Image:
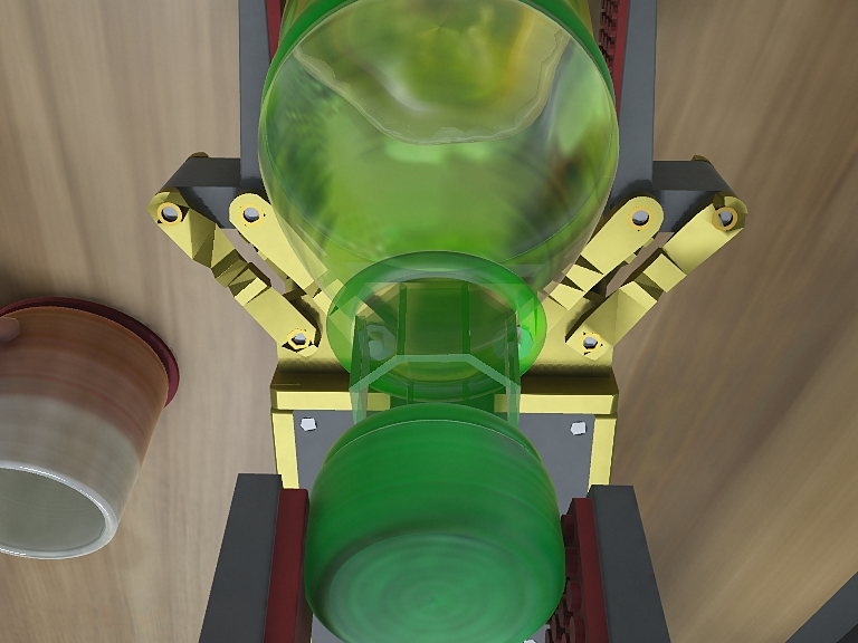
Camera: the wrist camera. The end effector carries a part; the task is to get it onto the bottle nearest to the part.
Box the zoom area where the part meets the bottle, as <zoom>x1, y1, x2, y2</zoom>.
<zoom>210, 193, 660, 643</zoom>
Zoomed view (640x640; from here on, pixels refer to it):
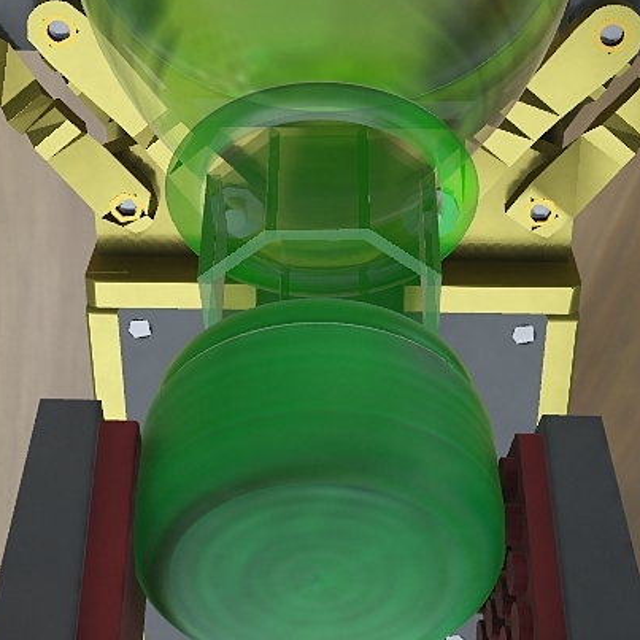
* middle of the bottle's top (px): [320, 307]
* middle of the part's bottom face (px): [316, 414]
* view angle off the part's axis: 47.1°
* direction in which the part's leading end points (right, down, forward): [-0.01, -0.60, 0.80]
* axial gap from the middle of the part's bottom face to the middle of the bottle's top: 13.4 mm
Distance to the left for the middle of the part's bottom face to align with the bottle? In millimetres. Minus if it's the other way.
-0.3
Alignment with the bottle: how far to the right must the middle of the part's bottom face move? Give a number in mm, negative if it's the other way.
0.3
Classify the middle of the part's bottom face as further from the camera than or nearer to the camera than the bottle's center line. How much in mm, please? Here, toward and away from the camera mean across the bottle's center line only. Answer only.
nearer, 2.2 mm
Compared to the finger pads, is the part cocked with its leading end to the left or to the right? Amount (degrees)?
right, 0.4°
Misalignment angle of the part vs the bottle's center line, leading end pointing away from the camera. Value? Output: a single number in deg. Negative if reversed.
10.1
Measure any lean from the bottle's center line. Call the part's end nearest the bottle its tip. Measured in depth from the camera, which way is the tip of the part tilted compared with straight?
Away from the camera
